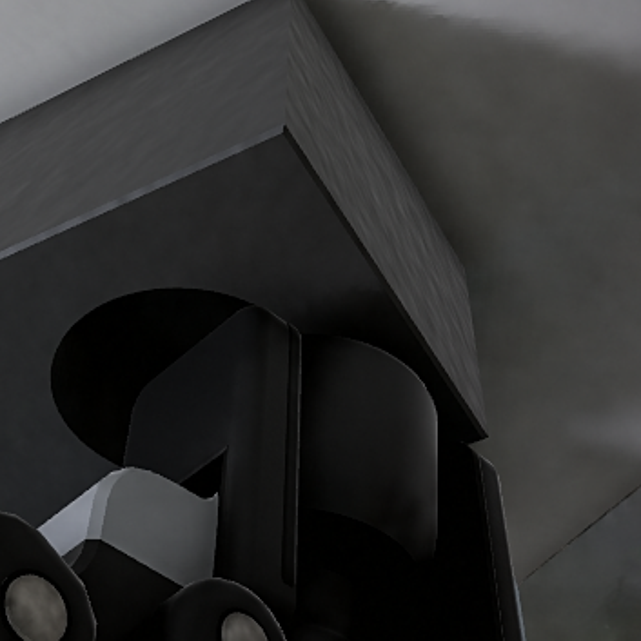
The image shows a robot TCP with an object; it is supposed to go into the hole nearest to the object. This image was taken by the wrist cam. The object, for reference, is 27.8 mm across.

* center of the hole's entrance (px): (186, 391)
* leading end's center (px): (318, 409)
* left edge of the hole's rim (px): (50, 382)
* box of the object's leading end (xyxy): [202, 328, 436, 481]
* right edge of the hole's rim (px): (322, 400)
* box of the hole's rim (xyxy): [50, 288, 322, 482]
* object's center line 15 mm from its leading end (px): (308, 517)
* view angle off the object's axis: 51°
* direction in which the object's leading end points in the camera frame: [0.10, -0.65, 0.75]
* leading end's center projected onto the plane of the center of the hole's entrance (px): (318, 392)
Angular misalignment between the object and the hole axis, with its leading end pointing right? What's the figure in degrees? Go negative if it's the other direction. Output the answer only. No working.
4
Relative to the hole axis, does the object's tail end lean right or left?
left
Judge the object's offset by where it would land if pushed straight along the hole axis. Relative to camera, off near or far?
Near
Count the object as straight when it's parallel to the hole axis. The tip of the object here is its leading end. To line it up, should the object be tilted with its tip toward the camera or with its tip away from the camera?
Tilt it 5° with its tip away from the camera.
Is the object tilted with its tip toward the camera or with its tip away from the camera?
It's tilted 5° with its tip toward the camera.
